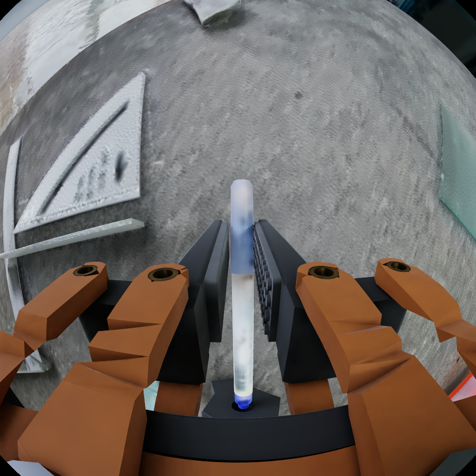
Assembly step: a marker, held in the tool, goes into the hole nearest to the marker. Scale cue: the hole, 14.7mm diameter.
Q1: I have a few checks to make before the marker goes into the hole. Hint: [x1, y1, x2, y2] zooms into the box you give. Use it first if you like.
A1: [210, 350, 310, 450]
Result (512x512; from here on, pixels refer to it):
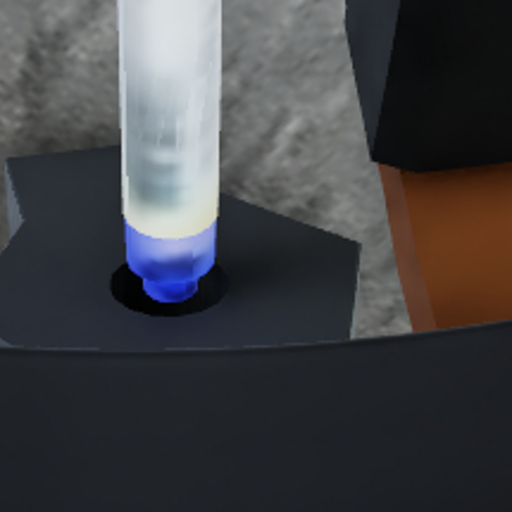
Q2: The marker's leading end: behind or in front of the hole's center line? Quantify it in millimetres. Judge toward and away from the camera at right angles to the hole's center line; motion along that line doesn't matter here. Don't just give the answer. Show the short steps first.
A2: Leading end at (170,285), hole at (169,283)
Gap along the axis ≈ 1.5 mm
Pushed straight in, it lands at (170,294)
Its miss has a component of 10.8 px toward the viewer
Scale that way ≈ 4.37 px/mm
Offset = 10.8 / 4.37 = 2.5 mm
Final answer: 2.5 mm in front
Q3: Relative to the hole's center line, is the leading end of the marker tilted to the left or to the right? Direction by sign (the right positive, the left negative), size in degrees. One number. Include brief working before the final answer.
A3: Leading end at (170,285)
30 mm back along its center line: (170,100)
If it were straight, that would be at (169,81)
The difference has a component of 1.2 px to the right
At about 8.98 px/mm, that's 1.2 / 8.98 = 0.1 mm
Its back end leans asin(0.1 / 30) = 0° that way
Final answer: 0
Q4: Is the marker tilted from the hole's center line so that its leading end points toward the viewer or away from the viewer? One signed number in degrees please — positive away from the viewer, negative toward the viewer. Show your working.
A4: Leading end at (170,285)
30 mm back along its center line: (170,100)
If it were straight, that would be at (169,81)
The difference has a component of 16.7 px toward the viewer
At about 3.73 px/mm, that's 16.7 / 3.73 = 4.5 mm
Its back end leans asin(4.5 / 30) = 9° that way, so its leading end points away from the viewer
Final answer: 9
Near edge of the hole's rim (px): (169,317)
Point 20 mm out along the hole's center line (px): (168,154)
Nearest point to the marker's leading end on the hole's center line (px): (169,274)
